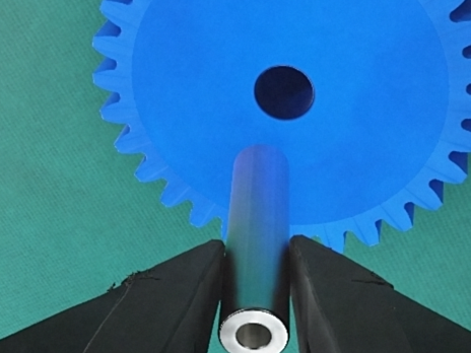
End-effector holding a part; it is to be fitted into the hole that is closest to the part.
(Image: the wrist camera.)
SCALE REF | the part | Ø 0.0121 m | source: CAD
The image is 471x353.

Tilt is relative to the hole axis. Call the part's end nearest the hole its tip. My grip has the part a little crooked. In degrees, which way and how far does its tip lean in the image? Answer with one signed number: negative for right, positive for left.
9°

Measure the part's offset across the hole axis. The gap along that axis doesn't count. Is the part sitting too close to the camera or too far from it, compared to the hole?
Too far
